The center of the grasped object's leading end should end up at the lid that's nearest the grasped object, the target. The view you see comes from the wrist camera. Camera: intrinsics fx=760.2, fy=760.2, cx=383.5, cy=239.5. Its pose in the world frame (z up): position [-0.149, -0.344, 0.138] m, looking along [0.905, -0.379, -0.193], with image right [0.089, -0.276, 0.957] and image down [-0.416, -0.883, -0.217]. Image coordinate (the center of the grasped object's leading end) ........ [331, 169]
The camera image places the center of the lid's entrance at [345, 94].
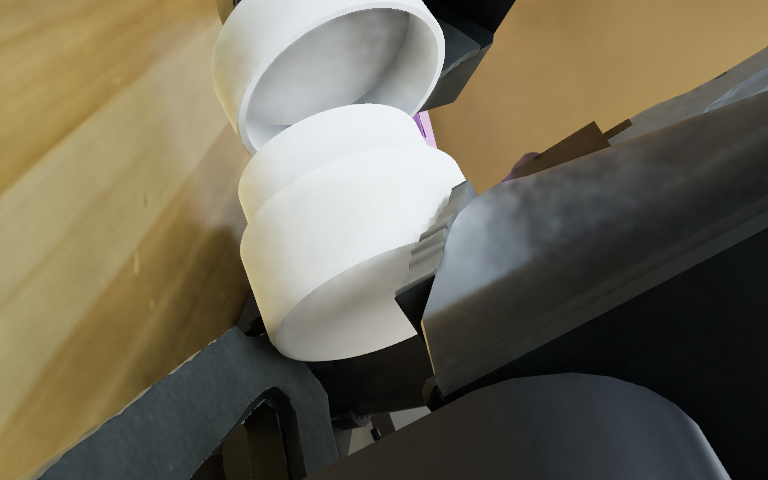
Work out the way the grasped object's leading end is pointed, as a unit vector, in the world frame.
[0.70, 0.67, -0.26]
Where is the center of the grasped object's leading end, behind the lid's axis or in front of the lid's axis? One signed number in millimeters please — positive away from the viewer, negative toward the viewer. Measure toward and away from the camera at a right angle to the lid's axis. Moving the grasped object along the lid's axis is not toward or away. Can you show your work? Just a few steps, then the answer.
Leading end at [331, 169], lid at [345, 94]
Gap along the axis ≈ 6.0 mm
Pushed straight in, it lands at [315, 141]
Its miss has a component of 24.4 px away from the viewer
Scale that way ≈ 3.95 px/mm
Offset = 24.4 / 3.95 = 6.2 mm
So: 6.2
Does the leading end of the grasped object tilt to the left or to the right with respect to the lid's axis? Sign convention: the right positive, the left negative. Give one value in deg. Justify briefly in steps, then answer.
Leading end at [331, 169]
20 mm back along its center line: [380, 281]
If it were straight, that would be at [391, 275]
The difference has a component of 12.8 px to the left
At about 7.17 px/mm, that's 12.8 / 7.17 = 1.8 mm
Its tail end leans asin(1.8 / 20) = 5° that way, so its leading end points to the right
So: 5
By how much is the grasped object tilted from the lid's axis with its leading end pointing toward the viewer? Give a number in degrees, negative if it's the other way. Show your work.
Leading end at [331, 169]
20 mm back along its center line: [380, 281]
If it were straight, that would be at [391, 275]
The difference has a component of 0.3 px away from the viewer
At about 2.86 px/mm, that's 0.3 / 2.86 = 0.1 mm
Its tail end leans asin(0.1 / 20) = 0° that way
So: 0
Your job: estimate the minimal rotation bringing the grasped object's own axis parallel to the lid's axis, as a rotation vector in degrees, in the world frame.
[-4, 4, 0]
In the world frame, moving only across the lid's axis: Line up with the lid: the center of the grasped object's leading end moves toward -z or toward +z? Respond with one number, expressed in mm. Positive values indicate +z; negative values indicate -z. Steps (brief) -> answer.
Move to the right ≈ 7.5 mm, along [0.27, 0.22, 0.94]
Move away from the viewer ≈ -6.2 mm, along [0.68, -0.73, -0.03]
z: 7.5 × 0.94 + -6.2 × -0.03 = 7.2 mm
So: 7.2
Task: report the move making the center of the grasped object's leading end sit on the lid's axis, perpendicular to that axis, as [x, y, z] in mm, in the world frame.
[-2.2, 6.1, 7.2]
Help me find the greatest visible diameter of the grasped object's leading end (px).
192
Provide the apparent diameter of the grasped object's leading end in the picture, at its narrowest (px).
102
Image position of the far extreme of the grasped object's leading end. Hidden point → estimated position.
[357, 208]
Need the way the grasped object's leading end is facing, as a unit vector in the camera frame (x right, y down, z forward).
[-0.37, -0.82, 0.43]
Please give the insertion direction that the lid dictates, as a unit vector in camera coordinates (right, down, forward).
[-0.45, -0.78, 0.44]
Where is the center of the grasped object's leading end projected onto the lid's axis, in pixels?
[363, 123]
